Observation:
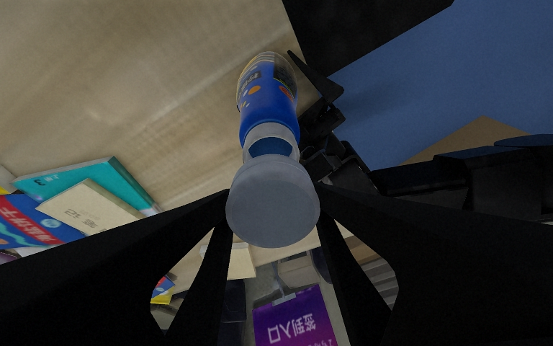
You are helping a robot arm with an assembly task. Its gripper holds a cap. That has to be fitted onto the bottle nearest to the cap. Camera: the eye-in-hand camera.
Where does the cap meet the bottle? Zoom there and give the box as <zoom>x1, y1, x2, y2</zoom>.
<zoom>200, 110, 350, 260</zoom>
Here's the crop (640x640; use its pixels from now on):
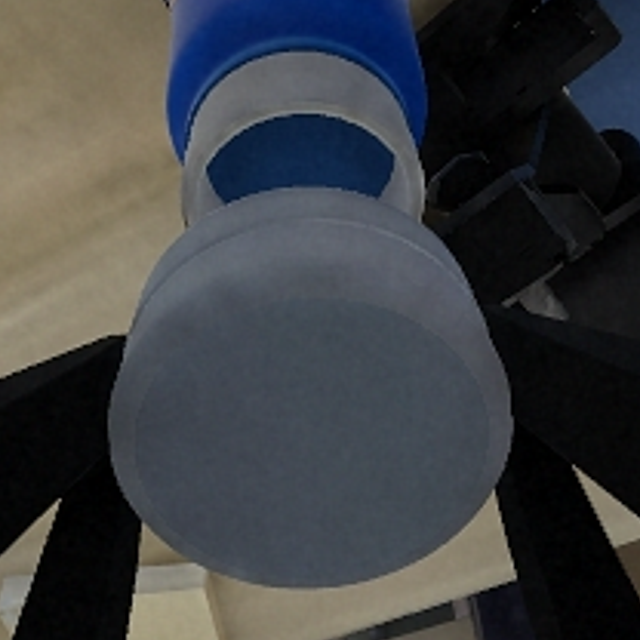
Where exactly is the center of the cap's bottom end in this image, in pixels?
(307, 343)
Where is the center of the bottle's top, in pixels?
(304, 209)
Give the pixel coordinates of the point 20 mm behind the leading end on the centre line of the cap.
(313, 451)
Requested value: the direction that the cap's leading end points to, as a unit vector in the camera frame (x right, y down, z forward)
[-0.05, -0.45, 0.89]
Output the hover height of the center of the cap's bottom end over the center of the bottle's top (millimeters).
24.1 mm
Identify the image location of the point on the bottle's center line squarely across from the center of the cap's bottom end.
(311, 323)
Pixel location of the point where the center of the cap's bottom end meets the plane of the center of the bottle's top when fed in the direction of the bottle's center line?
(300, 228)
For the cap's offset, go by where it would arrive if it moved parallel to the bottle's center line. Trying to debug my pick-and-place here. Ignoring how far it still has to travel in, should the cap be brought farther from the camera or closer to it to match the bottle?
Closer
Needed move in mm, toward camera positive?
3.2 mm
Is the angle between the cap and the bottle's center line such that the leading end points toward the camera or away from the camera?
Away
